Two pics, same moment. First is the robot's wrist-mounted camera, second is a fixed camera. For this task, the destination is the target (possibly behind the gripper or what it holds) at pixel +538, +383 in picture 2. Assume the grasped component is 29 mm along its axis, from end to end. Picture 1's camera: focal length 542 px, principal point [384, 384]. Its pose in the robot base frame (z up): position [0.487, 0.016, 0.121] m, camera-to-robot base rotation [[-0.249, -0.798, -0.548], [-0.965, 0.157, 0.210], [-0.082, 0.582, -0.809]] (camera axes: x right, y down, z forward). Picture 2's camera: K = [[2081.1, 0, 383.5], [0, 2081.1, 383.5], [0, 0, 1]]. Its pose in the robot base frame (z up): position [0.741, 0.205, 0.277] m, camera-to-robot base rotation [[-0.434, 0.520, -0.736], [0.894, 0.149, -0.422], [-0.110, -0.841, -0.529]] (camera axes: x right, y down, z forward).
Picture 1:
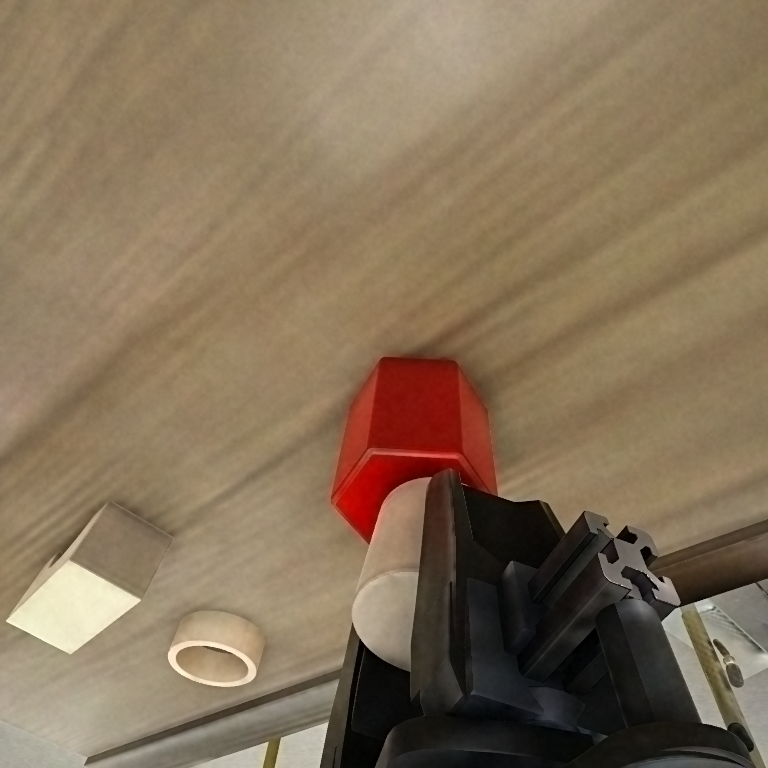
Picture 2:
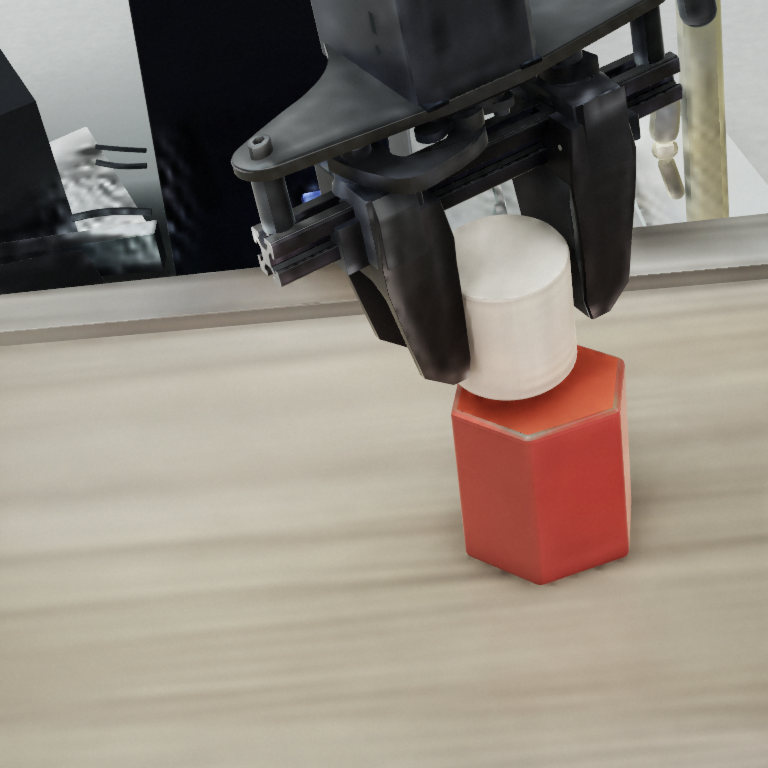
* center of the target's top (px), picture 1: [414, 508]
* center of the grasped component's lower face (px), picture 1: [438, 524]
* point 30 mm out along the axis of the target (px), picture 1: [408, 621]
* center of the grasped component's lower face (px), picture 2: [512, 357]
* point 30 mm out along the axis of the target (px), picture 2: [528, 265]
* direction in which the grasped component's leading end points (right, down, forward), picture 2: [0.12, 0.73, 0.67]
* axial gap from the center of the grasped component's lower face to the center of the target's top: 5 mm
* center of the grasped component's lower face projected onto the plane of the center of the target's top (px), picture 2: [514, 378]
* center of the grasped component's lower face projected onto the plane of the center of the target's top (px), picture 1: [438, 507]
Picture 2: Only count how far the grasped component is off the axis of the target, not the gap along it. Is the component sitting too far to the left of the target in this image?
Yes
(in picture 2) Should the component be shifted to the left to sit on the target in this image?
No
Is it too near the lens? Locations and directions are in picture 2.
No
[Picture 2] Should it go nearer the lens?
Yes
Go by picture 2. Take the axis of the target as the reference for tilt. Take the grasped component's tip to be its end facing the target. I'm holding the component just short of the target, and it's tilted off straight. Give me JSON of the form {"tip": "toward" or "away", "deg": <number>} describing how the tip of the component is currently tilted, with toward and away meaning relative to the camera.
{"tip": "away", "deg": 11}
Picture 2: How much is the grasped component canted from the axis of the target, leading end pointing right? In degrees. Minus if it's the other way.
1
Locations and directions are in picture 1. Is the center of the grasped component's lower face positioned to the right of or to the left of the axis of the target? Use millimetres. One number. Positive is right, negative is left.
6
